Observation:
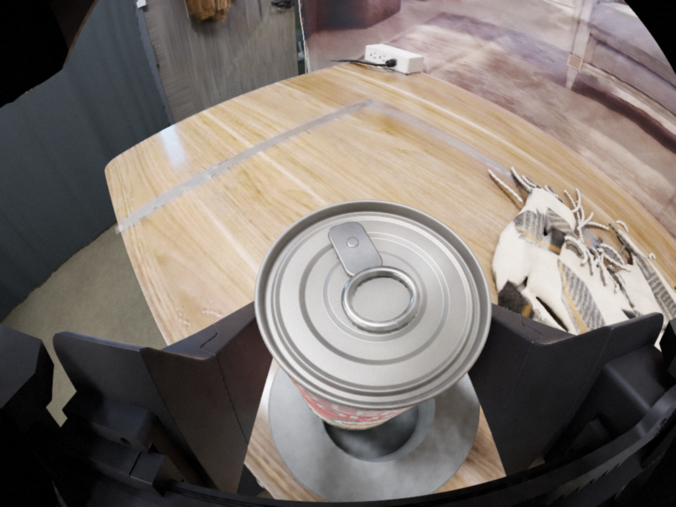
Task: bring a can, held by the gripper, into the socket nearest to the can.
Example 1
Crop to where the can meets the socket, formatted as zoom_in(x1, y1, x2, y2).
zoom_in(190, 187, 510, 507)
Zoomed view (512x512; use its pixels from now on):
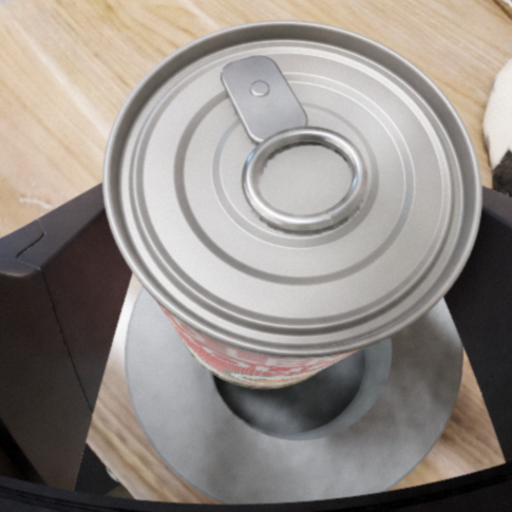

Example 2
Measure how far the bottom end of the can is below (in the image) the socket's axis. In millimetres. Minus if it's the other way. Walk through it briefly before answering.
Leading end at (264, 298), socket at (302, 350)
Gap along the axis ≈ 3.4 mm
Pushed straight in, it lands at (264, 300)
Its miss has a component of 50.8 px toward the top of the picture
Scale that way ≈ 2.62 px/mm
Offset = 50.8 / 2.62 = 19.4 mm
Final answer: -19.4

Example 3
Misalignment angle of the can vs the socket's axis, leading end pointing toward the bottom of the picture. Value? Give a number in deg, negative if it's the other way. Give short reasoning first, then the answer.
Leading end at (264, 298)
50 mm back along its center line: (276, 254)
If it were straight, that would be at (277, 258)
The difference has a component of 3.4 px toward the top of the picture
At about 3.54 px/mm, that's 3.4 / 3.54 = 1.0 mm
Its rear end leans asin(1.0 / 50) = 1° that way, so its leading end points toward the bottom of the picture
Final answer: 1

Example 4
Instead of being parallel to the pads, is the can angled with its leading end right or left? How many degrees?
left, 1°
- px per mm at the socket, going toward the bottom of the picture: 2.6
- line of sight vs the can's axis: 14°
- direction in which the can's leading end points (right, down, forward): [0.00, 0.61, 0.80]
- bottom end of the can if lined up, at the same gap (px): (303, 349)
